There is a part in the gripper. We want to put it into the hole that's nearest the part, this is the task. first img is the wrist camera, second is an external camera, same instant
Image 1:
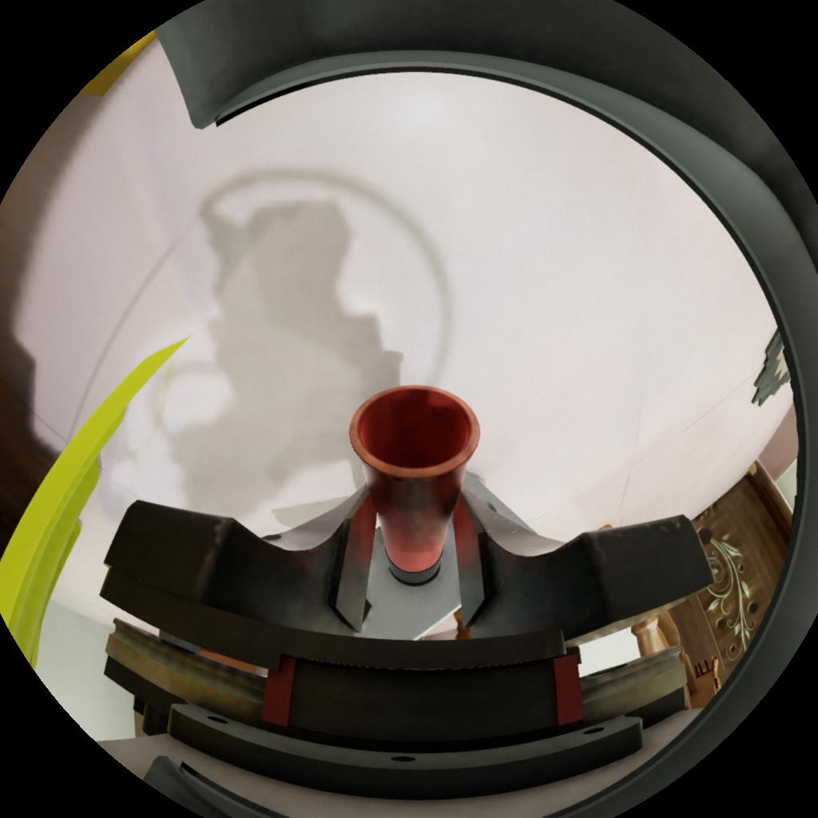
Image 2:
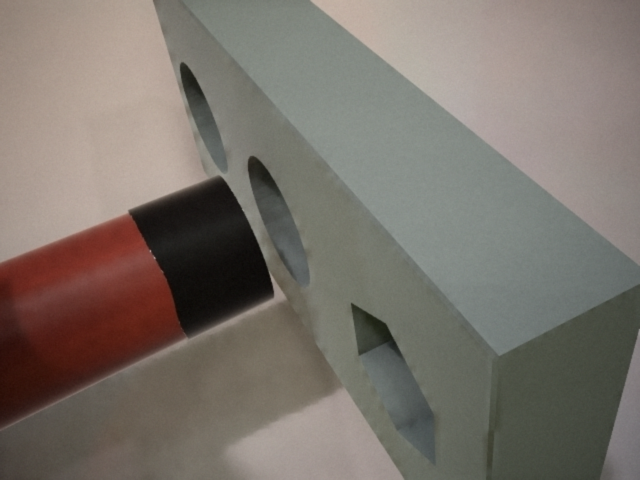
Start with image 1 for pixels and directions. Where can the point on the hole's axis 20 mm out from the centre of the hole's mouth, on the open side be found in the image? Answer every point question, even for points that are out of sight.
[415, 551]

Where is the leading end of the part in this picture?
[414, 559]

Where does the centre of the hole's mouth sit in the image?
[414, 561]

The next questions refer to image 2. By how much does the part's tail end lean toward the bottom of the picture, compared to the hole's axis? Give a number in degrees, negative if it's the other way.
1

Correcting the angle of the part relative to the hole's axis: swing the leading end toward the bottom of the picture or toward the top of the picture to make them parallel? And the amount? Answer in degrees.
Down, 1 degree

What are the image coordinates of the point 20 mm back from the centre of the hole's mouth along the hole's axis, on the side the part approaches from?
[206, 252]

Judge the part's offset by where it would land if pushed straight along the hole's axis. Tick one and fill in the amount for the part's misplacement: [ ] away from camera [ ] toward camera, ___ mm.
Toward camera, 1.8 mm

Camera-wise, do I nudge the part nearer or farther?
farther

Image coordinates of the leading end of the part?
[245, 237]

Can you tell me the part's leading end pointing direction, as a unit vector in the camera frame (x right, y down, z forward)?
[0.89, -0.40, 0.23]

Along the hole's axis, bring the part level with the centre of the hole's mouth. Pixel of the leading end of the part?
[279, 222]

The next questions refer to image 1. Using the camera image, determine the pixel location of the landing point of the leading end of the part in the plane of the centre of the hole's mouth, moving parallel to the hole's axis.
[413, 563]

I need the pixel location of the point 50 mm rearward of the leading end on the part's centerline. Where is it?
[414, 526]

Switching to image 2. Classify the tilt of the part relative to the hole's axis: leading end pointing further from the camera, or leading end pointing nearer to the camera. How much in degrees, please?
Nearer, 1 degree

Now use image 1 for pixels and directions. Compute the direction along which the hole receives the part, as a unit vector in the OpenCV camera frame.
[0.00, 0.74, 0.68]

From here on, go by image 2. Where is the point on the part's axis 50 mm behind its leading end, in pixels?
[55, 320]

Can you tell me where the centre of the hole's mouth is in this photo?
[277, 222]
